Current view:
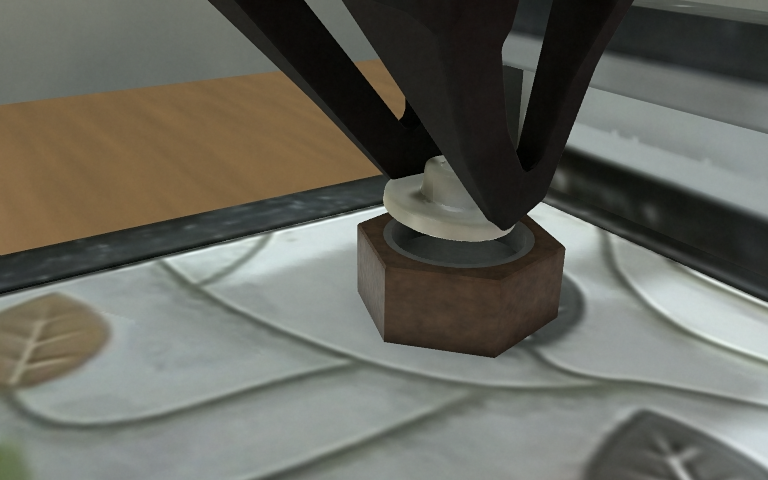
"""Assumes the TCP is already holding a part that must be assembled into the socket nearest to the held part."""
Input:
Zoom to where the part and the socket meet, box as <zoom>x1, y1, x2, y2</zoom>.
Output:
<zoom>280, 70, 600, 390</zoom>
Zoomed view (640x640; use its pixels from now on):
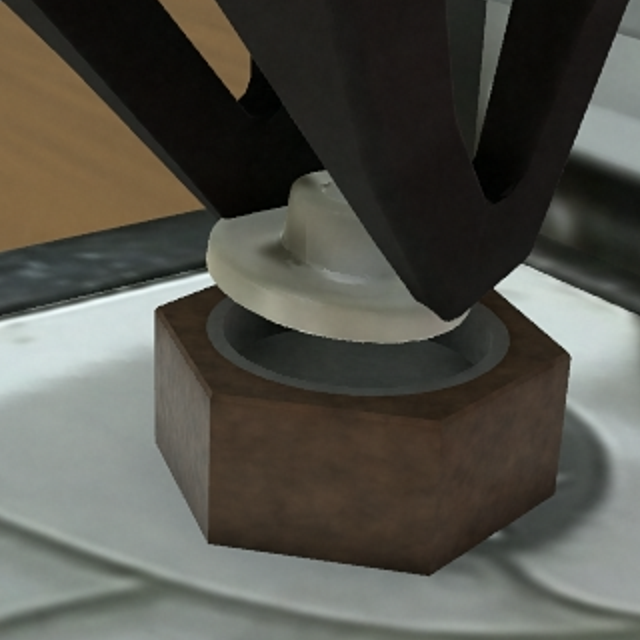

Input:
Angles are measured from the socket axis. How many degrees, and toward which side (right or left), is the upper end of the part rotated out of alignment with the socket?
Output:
8° to the right

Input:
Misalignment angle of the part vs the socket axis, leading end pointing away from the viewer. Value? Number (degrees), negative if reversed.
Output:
2

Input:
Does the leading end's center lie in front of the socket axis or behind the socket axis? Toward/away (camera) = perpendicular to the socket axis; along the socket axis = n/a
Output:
in front

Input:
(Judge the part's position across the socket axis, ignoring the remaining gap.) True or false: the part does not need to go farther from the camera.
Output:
False

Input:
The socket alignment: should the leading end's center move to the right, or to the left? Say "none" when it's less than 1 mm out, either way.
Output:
right

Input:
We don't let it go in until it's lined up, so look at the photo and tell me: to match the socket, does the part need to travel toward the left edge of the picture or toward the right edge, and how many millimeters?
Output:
Toward the right edge, 2.5 mm

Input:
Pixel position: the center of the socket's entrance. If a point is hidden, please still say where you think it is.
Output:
[356, 328]

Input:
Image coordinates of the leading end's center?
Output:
[337, 285]

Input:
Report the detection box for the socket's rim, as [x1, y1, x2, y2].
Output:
[222, 277, 491, 387]

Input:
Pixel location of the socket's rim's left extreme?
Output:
[222, 321]

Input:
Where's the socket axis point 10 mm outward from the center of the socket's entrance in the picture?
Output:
[361, 247]

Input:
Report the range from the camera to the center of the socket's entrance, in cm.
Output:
17.7 cm

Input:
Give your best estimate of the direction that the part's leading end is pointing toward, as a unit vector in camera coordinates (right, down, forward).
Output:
[-0.14, 0.88, 0.45]

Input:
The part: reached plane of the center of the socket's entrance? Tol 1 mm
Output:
no

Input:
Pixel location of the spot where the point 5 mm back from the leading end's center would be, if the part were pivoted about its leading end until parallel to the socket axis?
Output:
[339, 243]

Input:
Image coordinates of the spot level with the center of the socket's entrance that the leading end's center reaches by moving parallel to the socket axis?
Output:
[334, 340]
